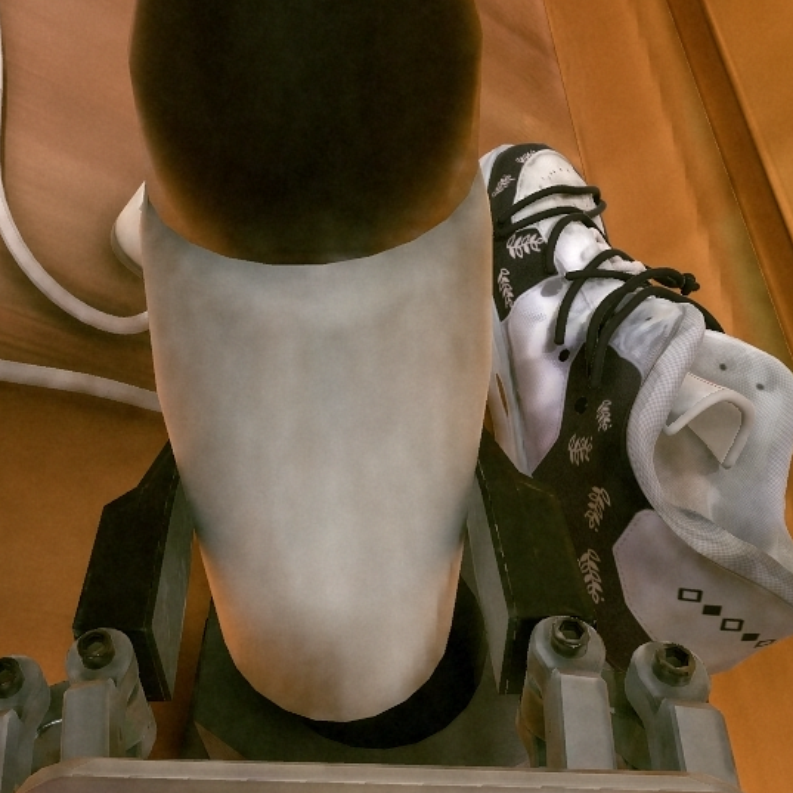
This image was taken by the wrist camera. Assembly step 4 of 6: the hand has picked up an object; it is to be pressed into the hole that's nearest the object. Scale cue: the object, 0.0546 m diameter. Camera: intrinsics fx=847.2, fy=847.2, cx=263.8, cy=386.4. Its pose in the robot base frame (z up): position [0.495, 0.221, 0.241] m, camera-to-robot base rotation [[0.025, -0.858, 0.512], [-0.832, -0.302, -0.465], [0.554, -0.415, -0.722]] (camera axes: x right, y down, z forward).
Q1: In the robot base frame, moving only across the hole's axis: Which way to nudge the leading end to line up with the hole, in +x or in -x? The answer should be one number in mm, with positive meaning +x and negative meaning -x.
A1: -1
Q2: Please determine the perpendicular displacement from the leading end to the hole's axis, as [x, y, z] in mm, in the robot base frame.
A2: [-0.6, -6.7, 5.6]
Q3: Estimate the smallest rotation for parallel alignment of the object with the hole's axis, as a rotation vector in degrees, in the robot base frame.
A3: [0, -2, 1]
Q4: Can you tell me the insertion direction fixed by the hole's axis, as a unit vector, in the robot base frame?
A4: [-0.16, -0.62, -0.76]
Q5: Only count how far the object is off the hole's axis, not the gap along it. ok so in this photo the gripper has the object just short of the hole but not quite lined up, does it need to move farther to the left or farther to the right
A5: farther to the right
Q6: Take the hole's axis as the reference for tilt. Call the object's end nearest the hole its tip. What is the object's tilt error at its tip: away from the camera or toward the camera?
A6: The tip is off by 2° toward the camera.
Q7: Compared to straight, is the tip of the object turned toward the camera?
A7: Yes
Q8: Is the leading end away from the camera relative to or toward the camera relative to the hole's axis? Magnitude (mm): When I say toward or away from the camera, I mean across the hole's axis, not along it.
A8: away, 1 mm
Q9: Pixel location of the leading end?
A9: (335, 614)
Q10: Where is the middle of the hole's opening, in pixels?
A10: (370, 631)
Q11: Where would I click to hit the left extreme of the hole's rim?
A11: (258, 631)
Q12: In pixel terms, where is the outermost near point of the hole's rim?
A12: (375, 749)
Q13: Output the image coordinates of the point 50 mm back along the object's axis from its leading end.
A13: (328, 495)
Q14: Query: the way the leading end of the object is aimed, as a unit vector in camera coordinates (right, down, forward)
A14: [0.09, 0.67, 0.73]
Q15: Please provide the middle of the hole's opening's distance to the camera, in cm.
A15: 22.2 cm
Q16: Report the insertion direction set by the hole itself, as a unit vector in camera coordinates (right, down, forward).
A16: [0.09, 0.65, 0.76]
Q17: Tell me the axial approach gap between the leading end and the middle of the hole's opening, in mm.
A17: 9 mm
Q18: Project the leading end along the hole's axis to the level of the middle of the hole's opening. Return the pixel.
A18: (336, 629)
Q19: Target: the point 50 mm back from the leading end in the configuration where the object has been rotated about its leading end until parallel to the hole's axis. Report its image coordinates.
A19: (328, 503)
